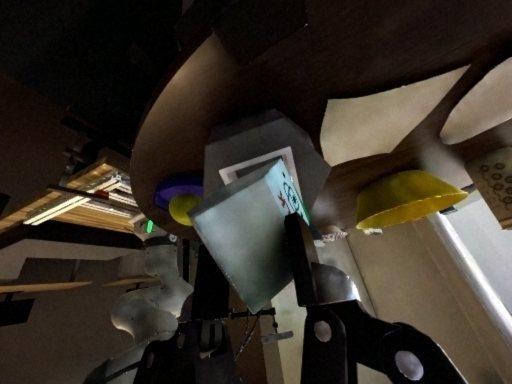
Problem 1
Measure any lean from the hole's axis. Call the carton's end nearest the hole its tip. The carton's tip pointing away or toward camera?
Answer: away

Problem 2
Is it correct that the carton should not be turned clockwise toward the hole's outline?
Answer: No

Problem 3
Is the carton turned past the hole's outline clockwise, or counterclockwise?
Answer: counterclockwise

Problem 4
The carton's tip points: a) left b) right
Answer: b

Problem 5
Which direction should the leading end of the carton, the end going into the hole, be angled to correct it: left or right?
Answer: left

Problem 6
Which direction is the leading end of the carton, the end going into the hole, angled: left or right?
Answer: right
